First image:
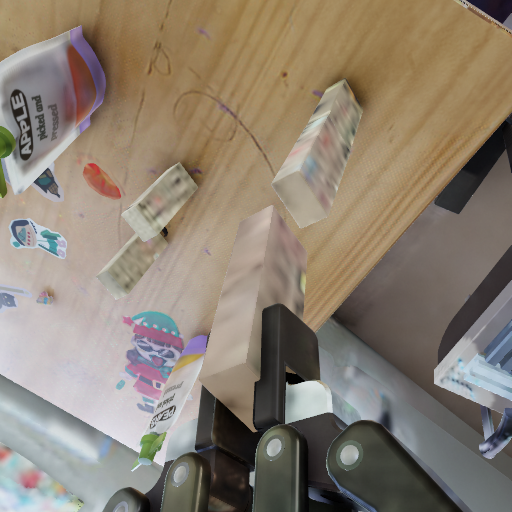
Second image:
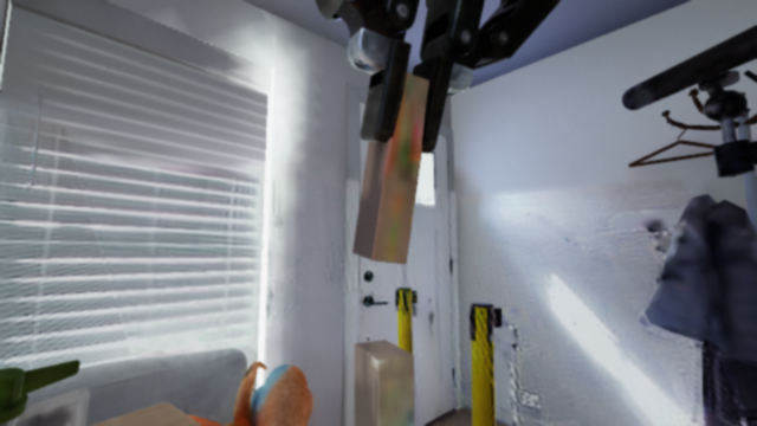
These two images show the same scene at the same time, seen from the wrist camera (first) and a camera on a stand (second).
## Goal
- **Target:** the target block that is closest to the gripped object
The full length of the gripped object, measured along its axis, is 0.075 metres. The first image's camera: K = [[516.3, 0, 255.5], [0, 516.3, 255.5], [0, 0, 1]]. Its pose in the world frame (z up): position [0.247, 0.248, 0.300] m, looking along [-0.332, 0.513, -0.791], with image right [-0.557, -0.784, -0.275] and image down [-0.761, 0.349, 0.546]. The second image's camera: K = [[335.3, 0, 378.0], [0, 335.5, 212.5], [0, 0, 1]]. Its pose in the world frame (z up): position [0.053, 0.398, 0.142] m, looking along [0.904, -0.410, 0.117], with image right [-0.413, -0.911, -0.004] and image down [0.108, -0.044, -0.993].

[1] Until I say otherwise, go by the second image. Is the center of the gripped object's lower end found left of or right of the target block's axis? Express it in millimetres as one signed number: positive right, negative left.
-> -1.7
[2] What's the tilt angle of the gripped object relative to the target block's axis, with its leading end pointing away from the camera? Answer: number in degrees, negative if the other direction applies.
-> 3.6
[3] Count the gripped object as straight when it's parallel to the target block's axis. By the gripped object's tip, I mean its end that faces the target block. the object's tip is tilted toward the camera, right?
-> no
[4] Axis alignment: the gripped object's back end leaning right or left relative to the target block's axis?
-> Right
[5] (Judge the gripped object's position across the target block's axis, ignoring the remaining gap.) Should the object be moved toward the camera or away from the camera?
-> toward the camera
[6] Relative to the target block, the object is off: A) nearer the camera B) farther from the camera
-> B
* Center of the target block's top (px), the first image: (299, 200)
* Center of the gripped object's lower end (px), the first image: (274, 237)
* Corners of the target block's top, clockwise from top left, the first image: (269, 184), (298, 169), (329, 216), (300, 229)
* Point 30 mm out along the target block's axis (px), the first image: (283, 236)
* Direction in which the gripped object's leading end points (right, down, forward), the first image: [0.12, -0.59, 0.80]
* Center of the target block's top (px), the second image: (382, 348)
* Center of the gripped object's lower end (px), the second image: (377, 258)
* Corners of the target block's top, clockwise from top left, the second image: (353, 343), (385, 339), (414, 354), (378, 360)
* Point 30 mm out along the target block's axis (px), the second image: (381, 272)
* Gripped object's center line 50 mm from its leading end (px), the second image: (394, 143)
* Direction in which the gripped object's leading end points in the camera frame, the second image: [-0.15, 0.99, -0.05]
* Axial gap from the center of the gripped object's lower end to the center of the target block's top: 35.8 mm
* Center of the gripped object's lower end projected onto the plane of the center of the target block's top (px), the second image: (378, 346)
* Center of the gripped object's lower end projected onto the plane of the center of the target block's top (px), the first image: (294, 194)
